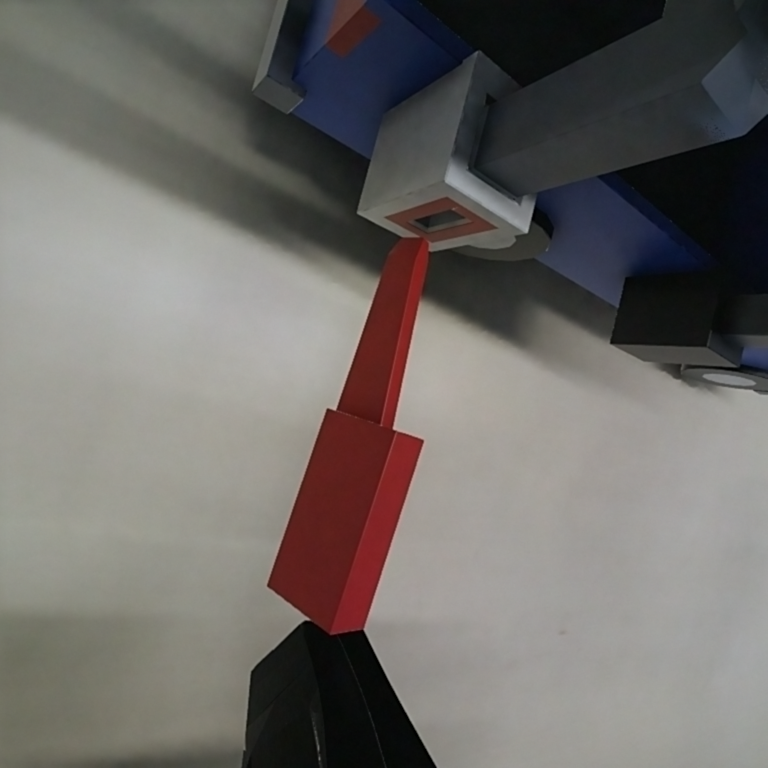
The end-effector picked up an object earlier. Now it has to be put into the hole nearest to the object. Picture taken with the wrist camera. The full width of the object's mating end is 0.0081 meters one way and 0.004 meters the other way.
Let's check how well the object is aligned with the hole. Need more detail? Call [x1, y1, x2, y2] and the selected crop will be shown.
[290, 170, 530, 410]
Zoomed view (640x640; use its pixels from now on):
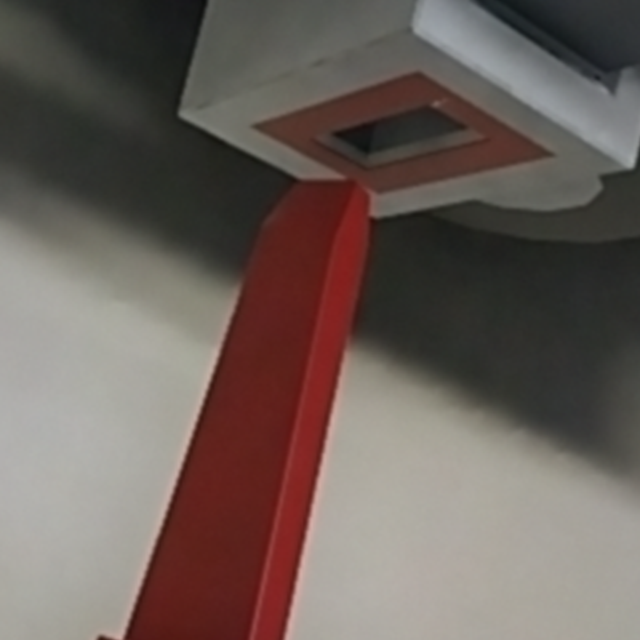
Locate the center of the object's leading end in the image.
[333, 185]
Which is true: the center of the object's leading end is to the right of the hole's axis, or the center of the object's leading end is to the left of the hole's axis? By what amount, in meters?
left, 0.004 m
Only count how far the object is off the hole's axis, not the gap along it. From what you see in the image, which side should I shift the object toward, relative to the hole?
The right
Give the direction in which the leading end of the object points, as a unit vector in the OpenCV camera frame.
[0.31, -0.95, 0.08]
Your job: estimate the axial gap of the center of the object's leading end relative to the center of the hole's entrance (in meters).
0.006 m
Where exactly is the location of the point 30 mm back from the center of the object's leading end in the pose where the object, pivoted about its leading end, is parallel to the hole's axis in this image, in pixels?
[226, 573]
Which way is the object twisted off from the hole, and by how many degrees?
Clockwise, 15.5°
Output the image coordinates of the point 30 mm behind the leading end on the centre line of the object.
[206, 566]
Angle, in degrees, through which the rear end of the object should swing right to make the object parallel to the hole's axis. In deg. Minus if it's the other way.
+2.9
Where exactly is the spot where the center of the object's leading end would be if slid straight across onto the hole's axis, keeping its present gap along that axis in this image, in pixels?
[377, 210]
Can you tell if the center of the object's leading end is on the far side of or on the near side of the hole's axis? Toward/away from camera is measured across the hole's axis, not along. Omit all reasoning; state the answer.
near side
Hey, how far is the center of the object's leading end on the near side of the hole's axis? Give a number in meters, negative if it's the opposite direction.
+0.003
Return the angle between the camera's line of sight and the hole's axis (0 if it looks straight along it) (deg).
68.5 degrees
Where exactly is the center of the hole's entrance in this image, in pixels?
[396, 138]
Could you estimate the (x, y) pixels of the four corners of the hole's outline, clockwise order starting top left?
[320, 138], [431, 109], [480, 138], [366, 164]
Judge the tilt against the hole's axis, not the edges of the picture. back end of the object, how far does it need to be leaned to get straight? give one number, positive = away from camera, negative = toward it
+1.8°
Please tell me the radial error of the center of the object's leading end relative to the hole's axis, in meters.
0.005 m
